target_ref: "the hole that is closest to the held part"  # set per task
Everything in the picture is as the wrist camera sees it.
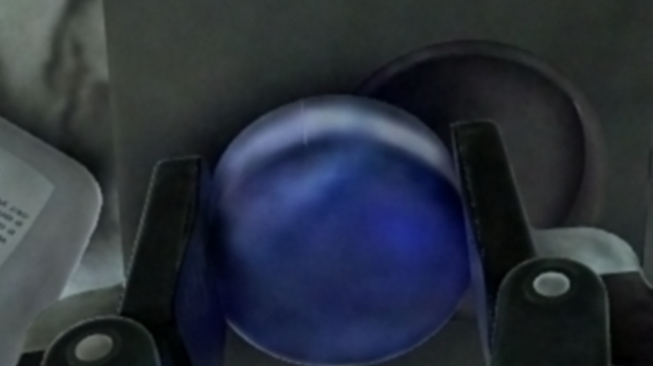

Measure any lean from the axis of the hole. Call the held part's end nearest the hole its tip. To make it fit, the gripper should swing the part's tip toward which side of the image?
Left
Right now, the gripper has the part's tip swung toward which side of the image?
Right
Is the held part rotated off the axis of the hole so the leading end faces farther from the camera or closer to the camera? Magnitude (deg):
closer, 12°
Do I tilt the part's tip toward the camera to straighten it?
No.
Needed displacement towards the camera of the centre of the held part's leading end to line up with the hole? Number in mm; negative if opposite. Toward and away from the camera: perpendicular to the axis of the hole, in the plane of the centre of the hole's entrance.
-4
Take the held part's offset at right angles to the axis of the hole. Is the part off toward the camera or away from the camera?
toward the camera
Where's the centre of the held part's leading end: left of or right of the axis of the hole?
left
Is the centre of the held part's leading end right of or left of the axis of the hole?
left
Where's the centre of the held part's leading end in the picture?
(336, 205)
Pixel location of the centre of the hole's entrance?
(464, 186)
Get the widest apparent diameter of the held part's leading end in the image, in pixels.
252 px
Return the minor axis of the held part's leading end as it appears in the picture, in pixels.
209 px
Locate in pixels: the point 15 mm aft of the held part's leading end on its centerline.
(337, 265)
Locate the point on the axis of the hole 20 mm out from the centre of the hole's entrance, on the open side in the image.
(481, 236)
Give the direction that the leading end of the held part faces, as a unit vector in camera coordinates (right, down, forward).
[-0.10, -0.53, 0.84]
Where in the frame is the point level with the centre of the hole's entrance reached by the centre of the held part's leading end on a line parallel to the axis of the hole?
(335, 189)
